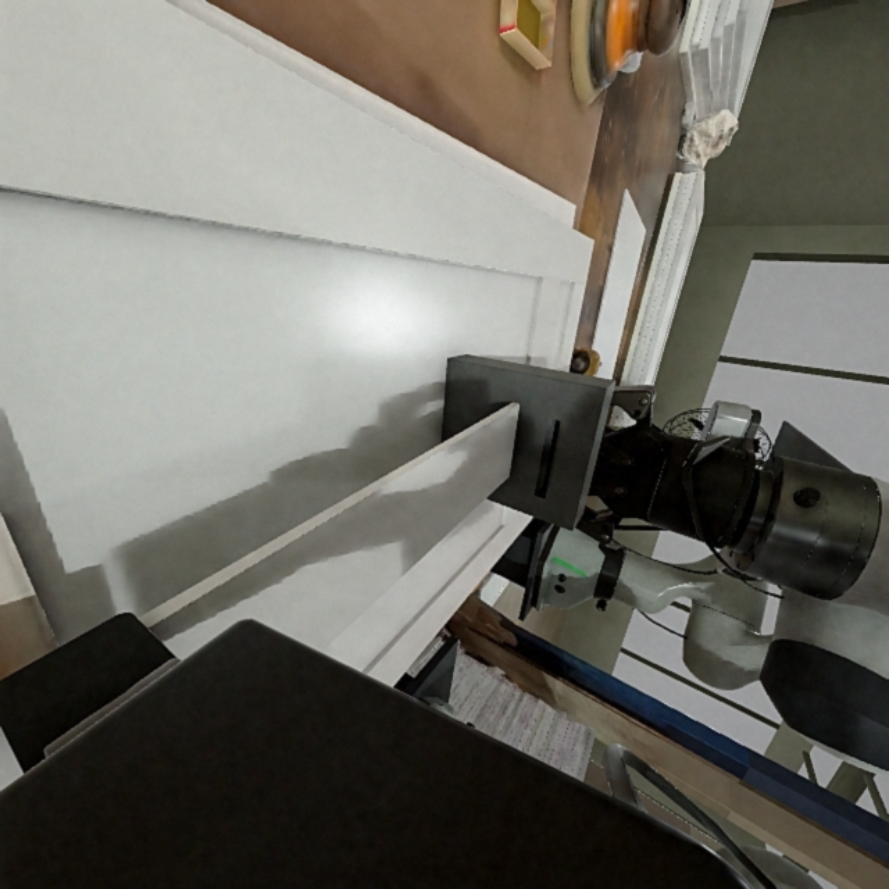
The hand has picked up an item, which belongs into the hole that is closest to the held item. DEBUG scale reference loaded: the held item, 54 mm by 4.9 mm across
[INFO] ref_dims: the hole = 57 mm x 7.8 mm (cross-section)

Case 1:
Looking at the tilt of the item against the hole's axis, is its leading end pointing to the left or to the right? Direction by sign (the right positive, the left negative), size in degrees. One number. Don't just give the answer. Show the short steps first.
Leading end at (511, 440)
50 mm back along its center line: (476, 467)
If it were straight, that would be at (475, 465)
The difference has a component of 0.3 px to the right
At about 1.57 px/mm, that's 0.3 / 1.57 = 0.2 mm
Its tail end leans asin(0.2 / 50) = 0° that way
Answer: 0

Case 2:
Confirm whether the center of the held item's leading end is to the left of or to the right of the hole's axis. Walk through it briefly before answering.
Leading end at (511, 440), hole at (546, 460)
Gap along the axis ≈ 3.3 mm
Pushed straight in, it lands at (512, 439)
Its miss has a component of 35.6 px to the left
Scale that way ≈ 1.44 px/mm
Offset = 35.6 / 1.44 = 24.7 mm
Answer: Left

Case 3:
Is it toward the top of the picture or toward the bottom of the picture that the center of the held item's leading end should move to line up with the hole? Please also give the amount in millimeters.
Down, 9.6 mm

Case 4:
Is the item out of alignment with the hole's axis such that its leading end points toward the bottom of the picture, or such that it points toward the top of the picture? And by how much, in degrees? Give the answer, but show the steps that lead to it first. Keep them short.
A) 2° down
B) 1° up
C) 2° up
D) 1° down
Leading end at (511, 440)
50 mm back along its center line: (476, 467)
If it were straight, that would be at (475, 465)
The difference has a component of 2.4 px toward the bottom of the picture
At about 1.59 px/mm, that's 2.4 / 1.59 = 1.5 mm
Its tail end leans asin(1.5 / 50) = 2° that way, so its leading end points toward the top of the picture
Answer: C

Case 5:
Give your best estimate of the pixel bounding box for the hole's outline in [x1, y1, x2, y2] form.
[534, 418, 560, 499]

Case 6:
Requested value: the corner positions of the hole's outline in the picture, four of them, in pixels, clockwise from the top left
(548, 418), (560, 420), (545, 499), (534, 495)

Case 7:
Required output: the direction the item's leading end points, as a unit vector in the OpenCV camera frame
[0.54, -0.32, 0.78]

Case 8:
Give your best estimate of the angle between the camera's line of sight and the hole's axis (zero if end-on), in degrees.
27°

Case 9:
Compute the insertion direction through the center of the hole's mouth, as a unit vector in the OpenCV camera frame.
[0.54, -0.29, 0.79]

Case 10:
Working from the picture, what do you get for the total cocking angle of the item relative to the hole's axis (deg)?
2°
